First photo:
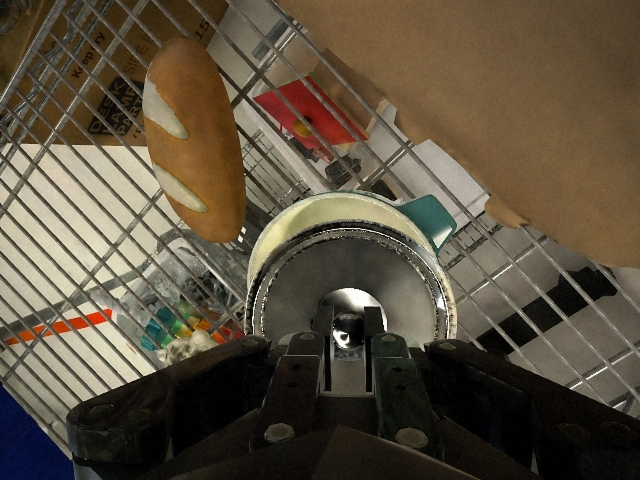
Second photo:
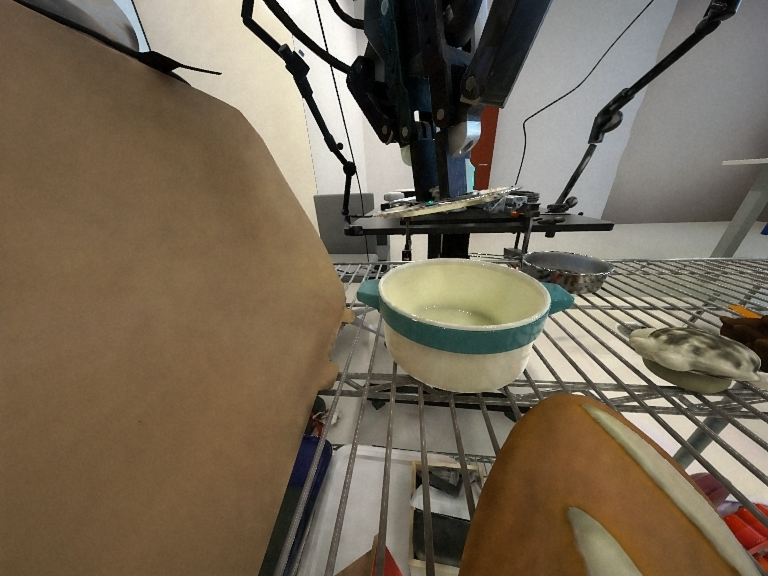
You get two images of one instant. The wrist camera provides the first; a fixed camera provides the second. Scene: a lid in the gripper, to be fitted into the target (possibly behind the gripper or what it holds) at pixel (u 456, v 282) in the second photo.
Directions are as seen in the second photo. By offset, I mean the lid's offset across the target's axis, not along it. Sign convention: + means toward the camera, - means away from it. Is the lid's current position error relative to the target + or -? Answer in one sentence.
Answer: The error is -.
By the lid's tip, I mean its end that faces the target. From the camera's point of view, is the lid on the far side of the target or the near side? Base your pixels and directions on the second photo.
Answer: The far side
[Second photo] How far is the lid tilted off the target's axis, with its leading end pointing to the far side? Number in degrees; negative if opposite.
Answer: -2
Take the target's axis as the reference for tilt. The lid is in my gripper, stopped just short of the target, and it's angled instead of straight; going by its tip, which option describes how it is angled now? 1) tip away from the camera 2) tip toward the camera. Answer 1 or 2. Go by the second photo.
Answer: 2
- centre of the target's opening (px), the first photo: [340, 292]
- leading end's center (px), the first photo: [348, 321]
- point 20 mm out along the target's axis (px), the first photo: [334, 304]
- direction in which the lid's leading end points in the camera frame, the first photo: [0.06, -0.16, 0.98]
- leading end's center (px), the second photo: [441, 206]
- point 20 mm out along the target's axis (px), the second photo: [458, 258]
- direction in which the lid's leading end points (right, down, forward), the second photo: [0.19, 0.92, 0.35]
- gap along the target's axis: 58 mm
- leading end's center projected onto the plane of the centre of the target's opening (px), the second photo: [437, 280]
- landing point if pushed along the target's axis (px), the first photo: [361, 282]
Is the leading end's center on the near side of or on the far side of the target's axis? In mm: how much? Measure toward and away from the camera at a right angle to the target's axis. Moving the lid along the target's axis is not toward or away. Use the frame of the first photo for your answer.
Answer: near side, 11 mm
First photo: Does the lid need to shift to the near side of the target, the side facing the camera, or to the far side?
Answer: far
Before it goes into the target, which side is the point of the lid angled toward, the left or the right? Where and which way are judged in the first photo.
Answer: It's angled toward the left.
